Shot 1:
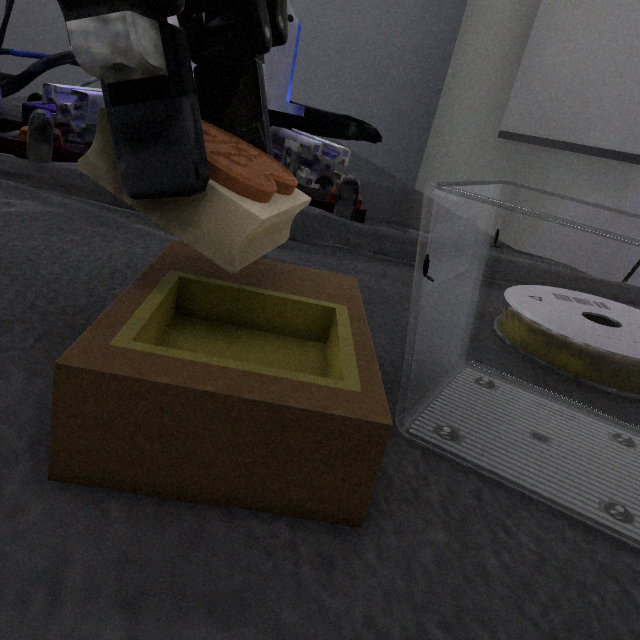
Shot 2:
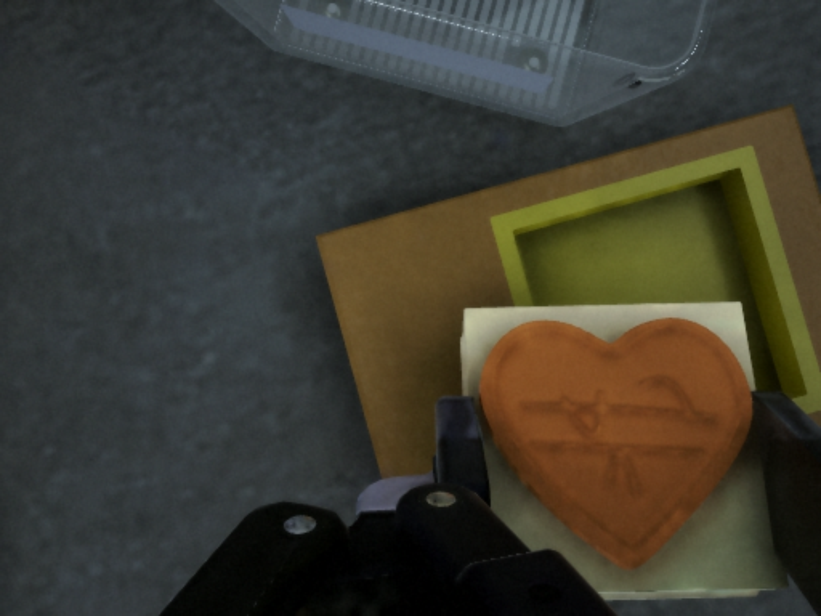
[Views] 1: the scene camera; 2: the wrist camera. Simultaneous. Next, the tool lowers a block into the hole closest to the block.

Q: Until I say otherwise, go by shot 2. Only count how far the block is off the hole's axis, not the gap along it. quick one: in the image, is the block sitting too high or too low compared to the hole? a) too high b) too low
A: b
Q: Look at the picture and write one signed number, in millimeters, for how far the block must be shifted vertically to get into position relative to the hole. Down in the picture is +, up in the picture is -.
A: -29.7 mm
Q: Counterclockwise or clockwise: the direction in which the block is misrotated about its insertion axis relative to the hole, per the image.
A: clockwise
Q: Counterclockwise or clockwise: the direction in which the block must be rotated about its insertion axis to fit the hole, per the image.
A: counterclockwise
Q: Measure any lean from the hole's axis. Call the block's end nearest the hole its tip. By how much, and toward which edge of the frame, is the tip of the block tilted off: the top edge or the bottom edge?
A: 19° toward the bottom edge
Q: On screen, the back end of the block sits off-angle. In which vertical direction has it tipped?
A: Up
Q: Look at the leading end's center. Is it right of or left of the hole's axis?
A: Left
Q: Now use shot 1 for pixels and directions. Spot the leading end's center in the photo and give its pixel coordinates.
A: (194, 209)
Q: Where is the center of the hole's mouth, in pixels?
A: (250, 321)
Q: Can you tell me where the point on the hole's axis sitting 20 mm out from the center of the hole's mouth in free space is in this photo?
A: (263, 254)
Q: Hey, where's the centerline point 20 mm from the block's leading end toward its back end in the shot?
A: (224, 151)
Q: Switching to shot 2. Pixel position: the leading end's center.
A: (599, 461)
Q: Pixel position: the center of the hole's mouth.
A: (659, 312)
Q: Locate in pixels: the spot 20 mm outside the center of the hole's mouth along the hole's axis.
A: (687, 307)
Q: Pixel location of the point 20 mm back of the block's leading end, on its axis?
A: (620, 435)
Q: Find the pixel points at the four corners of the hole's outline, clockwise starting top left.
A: (512, 230), (740, 167), (807, 394), (577, 459)
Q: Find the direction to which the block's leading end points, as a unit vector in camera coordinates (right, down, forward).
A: [0.01, 0.37, 0.93]
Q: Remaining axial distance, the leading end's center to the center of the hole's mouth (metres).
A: 0.0224 m
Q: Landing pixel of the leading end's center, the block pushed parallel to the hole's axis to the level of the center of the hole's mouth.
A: (577, 449)
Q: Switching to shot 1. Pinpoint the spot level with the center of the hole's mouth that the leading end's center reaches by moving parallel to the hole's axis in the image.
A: (185, 278)
